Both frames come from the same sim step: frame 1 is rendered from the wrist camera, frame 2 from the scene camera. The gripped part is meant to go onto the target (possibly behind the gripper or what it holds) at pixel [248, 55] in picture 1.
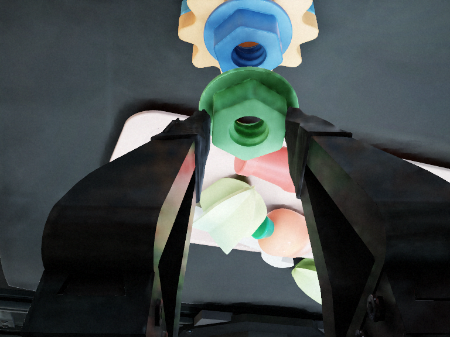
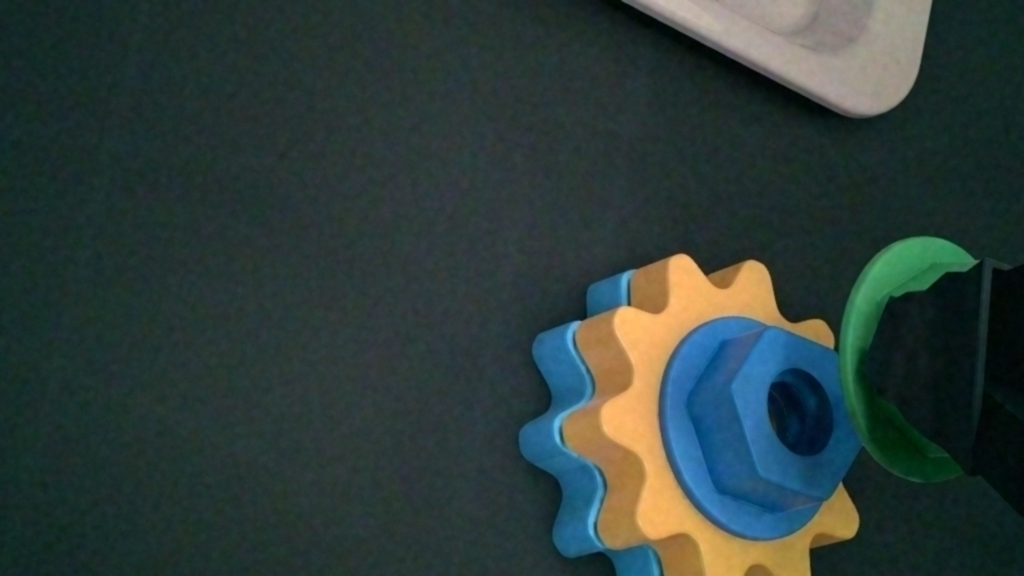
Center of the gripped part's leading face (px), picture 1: [248, 108]
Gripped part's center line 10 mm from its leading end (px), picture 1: [248, 127]
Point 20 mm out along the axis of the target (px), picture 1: [250, 95]
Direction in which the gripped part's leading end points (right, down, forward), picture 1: [0.02, -0.71, 0.71]
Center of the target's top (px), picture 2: [802, 412]
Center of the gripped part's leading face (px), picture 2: [920, 359]
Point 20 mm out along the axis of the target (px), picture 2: [900, 383]
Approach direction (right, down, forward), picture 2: [-0.61, 0.24, 0.75]
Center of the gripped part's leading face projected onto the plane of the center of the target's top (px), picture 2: [803, 394]
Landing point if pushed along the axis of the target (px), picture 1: [246, 61]
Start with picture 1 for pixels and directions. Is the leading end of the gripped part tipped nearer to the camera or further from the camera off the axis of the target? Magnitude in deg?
11 degrees further
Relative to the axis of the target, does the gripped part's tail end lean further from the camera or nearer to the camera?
Nearer
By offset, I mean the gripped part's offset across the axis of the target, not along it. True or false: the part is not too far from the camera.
False
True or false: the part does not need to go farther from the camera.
True
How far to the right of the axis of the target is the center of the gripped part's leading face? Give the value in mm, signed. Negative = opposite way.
-0.9
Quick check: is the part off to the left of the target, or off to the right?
It's off to the left.
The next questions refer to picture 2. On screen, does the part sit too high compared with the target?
Yes
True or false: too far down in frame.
False
